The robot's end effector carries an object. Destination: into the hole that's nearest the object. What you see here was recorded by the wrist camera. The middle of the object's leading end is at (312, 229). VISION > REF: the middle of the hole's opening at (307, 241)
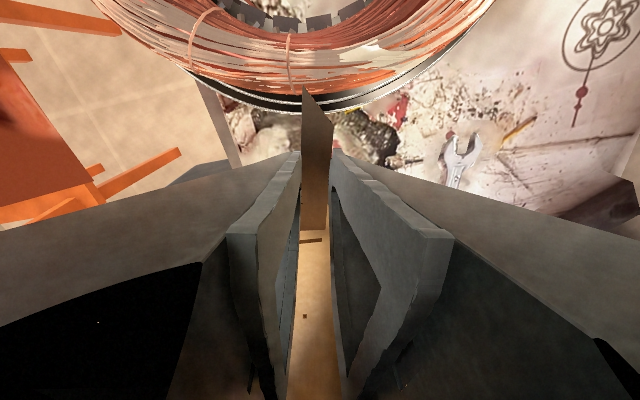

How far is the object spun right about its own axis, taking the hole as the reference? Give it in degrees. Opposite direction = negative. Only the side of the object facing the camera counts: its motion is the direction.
4
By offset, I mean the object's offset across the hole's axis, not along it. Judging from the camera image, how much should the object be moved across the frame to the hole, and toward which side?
3.5 mm toward the left
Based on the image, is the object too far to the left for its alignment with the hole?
No
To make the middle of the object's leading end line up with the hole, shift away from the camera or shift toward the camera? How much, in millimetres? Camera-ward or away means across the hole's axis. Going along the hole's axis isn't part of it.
toward, 2.5 mm
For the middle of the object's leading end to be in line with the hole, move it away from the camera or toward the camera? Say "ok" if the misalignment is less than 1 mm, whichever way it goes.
toward
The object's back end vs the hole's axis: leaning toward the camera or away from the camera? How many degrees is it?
toward, 7°
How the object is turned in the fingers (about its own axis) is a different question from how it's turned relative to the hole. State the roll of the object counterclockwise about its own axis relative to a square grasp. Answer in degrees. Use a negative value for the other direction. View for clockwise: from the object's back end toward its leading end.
3
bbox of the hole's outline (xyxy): [293, 237, 322, 244]
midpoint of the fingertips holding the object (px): (315, 167)
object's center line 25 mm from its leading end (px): (313, 191)
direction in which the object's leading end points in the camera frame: [-0.04, 0.66, 0.75]
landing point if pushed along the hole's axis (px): (313, 234)
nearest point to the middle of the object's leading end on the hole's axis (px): (306, 236)
